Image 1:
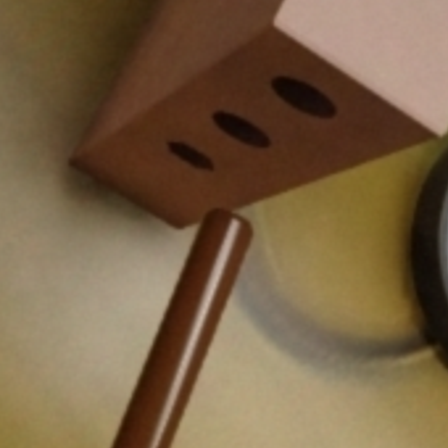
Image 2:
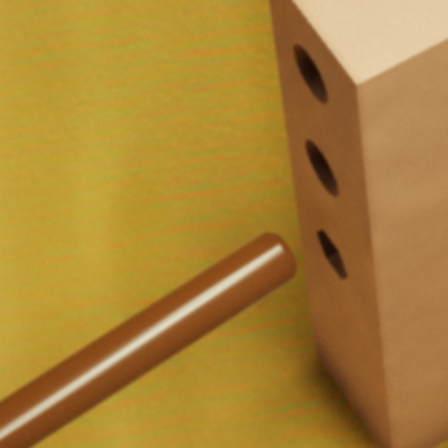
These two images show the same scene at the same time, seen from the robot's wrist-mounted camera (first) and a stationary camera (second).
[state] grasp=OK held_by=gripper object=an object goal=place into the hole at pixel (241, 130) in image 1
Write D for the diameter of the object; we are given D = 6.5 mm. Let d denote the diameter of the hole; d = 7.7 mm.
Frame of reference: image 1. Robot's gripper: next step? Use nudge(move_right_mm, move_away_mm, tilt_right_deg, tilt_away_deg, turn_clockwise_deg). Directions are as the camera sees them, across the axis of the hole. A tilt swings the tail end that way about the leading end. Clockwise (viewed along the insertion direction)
nudge(-3.8, -5.5, -6, -1, 0)
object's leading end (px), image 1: (231, 217)
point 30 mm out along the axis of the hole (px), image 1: (123, 353)
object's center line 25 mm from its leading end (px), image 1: (155, 409)
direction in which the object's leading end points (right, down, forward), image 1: [0.36, -0.92, 0.16]
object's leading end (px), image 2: (284, 251)
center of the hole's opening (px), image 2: (321, 168)
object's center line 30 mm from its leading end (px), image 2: (73, 387)
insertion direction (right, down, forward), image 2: [0.87, -0.45, 0.23]
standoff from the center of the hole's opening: 8.4 mm
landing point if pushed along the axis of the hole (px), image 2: (345, 219)
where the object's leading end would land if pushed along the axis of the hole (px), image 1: (262, 158)
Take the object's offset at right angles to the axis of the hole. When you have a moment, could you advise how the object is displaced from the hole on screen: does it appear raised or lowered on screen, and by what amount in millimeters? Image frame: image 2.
Lowered, 6.6 mm
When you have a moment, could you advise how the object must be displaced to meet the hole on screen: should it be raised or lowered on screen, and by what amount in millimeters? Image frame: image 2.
Raised, 6.6 mm
